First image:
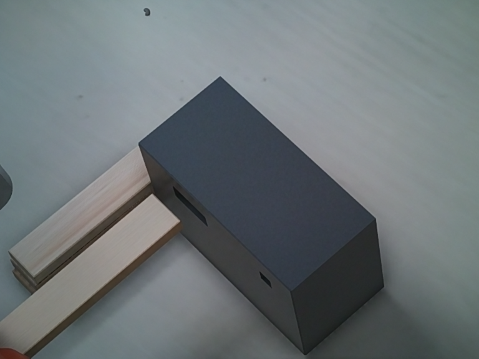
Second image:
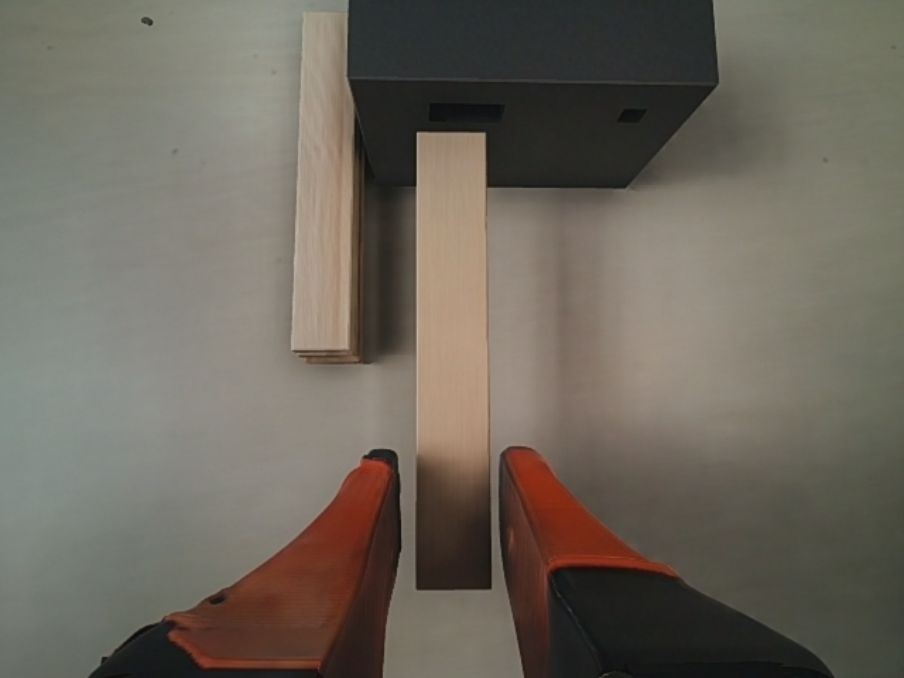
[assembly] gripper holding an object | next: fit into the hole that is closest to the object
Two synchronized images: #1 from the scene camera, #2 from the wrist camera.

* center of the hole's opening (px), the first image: (190, 206)
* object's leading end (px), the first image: (168, 210)
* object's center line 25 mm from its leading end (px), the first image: (117, 253)
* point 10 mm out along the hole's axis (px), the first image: (170, 223)
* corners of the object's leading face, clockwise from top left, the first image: (152, 192), (181, 220), (184, 228), (155, 200)
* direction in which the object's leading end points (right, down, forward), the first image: [0.74, -0.63, 0.22]
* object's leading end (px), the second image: (451, 137)
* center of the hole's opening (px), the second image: (466, 113)
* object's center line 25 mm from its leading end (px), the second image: (451, 234)
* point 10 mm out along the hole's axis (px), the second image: (466, 150)
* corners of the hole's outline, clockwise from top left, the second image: (428, 103), (505, 104), (501, 123), (428, 122)
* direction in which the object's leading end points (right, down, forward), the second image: [0.00, -0.99, 0.11]
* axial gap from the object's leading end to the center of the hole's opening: 0.007 m
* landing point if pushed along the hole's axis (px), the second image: (451, 109)
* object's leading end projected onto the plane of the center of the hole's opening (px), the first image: (183, 198)
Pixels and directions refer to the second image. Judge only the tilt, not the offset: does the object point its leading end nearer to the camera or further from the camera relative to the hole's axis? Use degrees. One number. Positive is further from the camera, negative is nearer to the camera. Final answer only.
-1
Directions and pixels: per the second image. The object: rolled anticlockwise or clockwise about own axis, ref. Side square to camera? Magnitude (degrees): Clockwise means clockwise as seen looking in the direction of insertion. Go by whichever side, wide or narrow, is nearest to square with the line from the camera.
clockwise, 1°
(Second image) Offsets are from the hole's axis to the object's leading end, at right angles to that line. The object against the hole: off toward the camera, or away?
toward the camera
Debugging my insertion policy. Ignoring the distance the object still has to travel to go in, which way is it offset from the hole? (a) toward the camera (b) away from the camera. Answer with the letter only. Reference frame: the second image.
a
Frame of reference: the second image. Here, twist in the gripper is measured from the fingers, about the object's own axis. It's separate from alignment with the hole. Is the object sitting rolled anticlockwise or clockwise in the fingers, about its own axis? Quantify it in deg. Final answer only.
0°
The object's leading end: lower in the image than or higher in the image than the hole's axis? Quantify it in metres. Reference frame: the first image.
higher, 0.004 m
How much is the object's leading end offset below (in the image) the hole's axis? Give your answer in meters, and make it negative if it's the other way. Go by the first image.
-0.004
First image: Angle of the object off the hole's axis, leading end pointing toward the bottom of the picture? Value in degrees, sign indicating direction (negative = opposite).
0
